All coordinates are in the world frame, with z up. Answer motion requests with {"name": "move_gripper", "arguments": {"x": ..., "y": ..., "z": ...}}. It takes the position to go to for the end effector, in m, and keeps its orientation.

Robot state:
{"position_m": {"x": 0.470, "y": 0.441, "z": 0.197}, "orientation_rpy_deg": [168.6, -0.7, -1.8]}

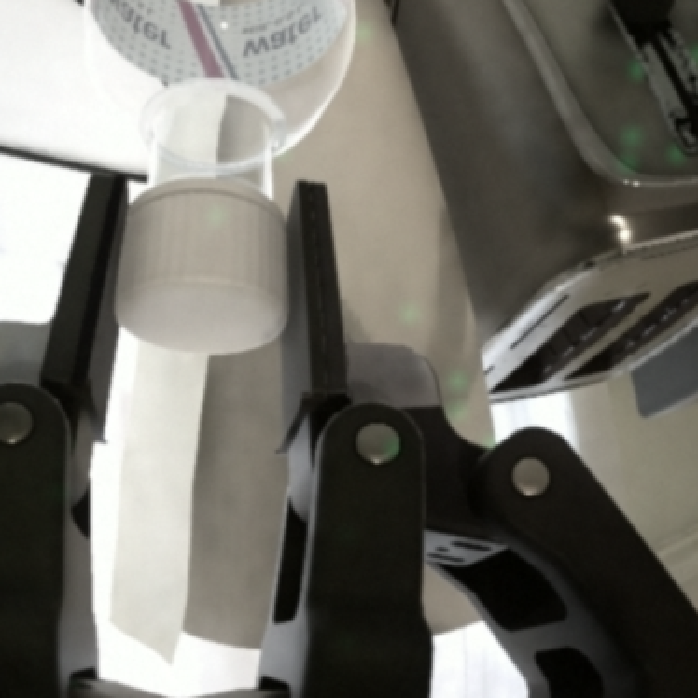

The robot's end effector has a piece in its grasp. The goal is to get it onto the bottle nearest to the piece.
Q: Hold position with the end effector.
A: {"name": "move_gripper", "arguments": {"x": 0.470, "y": 0.441, "z": 0.197}}

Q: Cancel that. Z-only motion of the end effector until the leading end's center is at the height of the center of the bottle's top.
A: {"name": "move_gripper", "arguments": {"x": 0.470, "y": 0.441, "z": 0.192}}
